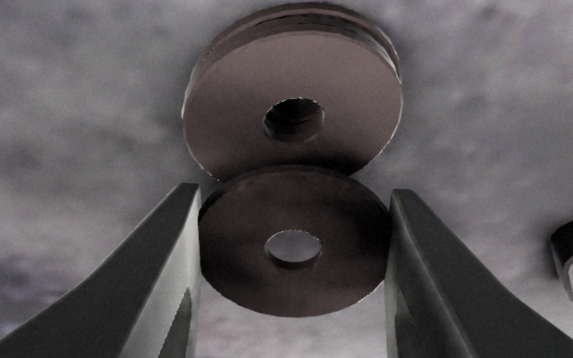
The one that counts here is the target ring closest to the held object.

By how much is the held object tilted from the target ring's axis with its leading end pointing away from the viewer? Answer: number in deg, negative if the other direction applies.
9
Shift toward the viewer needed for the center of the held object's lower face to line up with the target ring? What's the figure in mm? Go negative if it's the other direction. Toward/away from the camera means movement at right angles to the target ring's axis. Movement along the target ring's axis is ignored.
19
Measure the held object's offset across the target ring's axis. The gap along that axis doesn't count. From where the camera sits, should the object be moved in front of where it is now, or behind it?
in front
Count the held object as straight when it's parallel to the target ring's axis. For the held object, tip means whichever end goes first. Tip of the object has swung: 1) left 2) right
2
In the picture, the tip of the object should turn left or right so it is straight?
left
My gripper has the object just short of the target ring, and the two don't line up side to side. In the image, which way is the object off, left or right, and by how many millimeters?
Left, 3 mm
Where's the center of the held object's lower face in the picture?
(294, 241)
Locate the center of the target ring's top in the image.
(294, 122)
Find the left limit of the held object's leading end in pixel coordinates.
(195, 250)
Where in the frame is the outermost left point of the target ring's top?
(184, 144)
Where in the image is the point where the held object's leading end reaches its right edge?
(395, 231)
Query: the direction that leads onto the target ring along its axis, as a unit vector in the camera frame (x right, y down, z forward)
[-0.15, -0.71, 0.69]
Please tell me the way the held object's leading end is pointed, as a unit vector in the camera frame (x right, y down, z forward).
[0.02, -0.62, 0.79]
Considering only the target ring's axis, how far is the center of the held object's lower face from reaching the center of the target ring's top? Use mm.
5 mm
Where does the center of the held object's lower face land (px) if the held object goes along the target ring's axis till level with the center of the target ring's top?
(289, 216)
